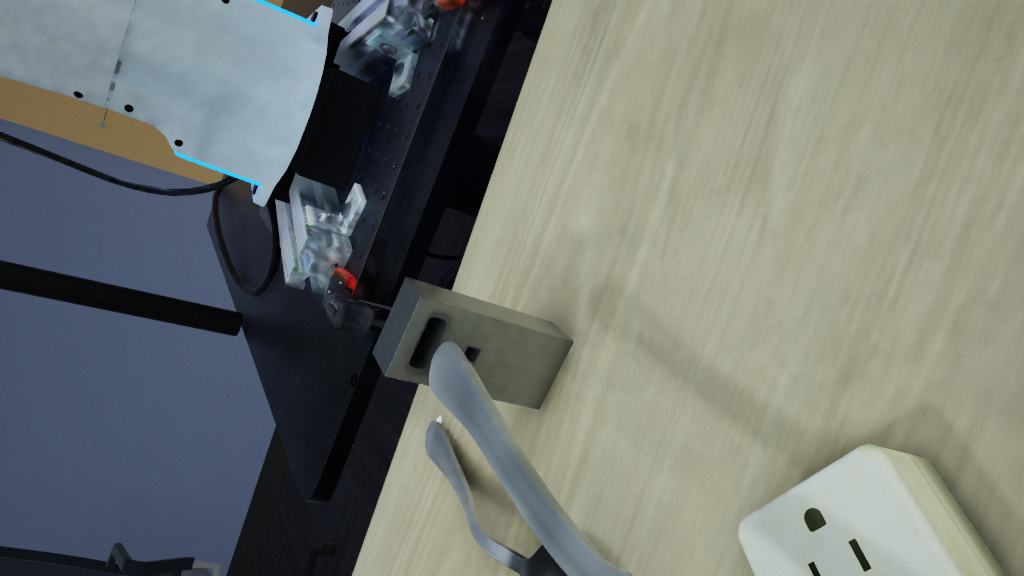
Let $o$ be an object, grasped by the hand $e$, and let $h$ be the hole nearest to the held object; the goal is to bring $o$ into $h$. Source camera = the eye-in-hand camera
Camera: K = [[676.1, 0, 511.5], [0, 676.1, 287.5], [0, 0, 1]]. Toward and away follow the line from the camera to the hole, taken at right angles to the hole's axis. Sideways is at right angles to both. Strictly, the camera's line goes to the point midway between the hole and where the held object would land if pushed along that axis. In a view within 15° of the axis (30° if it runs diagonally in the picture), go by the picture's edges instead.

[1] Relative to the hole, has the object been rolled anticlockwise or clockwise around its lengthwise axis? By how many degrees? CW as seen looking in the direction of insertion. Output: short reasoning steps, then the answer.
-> Across its leading end, its midline runs from (431, 367) to (441, 344)
Matched to the hole, that would run from (431, 367) to (441, 345)
So it's rolled about 2° anticlockwise
Final answer: 2° anticlockwise
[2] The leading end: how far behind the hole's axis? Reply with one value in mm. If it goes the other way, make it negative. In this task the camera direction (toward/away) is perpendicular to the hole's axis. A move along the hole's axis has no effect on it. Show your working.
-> Leading end at (436, 356), hole at (428, 343)
Gap along the axis ≈ 18.4 mm
Pushed straight in, it lands at (422, 335)
Its miss has a component of 10.3 px toward the viewer
Scale that way ≈ 2.04 px/mm
Offset = 10.3 / 2.04 = 5.0 mm
Final answer: -5.0
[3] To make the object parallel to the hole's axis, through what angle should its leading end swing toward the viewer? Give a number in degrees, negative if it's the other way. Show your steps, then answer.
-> If it were straight, the object would be seen about 35° from end-on
It's seen about 34° from end-on
Its rear end leans 35 - 34 = 1° toward the viewer, so its leading end points away from the viewer
Final answer: +1
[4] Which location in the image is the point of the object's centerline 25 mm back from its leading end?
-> (459, 388)
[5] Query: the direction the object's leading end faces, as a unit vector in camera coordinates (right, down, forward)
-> [-0.41, -0.38, 0.83]
